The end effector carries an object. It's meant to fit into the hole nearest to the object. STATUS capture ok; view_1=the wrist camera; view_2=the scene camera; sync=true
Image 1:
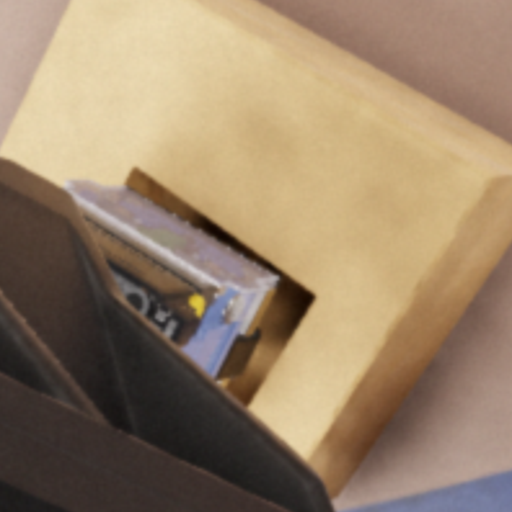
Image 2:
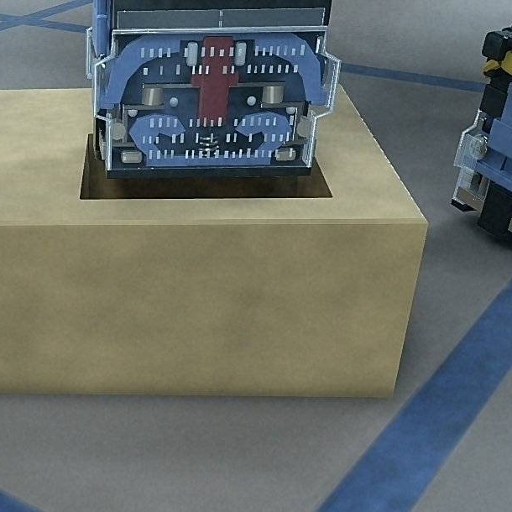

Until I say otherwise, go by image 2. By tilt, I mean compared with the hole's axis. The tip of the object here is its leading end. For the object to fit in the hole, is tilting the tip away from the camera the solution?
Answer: Yes
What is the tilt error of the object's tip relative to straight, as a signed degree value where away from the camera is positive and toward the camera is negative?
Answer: -3°
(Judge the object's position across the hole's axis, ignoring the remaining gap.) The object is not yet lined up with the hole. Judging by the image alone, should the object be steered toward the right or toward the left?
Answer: Toward the right
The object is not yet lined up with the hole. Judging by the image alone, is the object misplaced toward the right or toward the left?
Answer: Toward the left
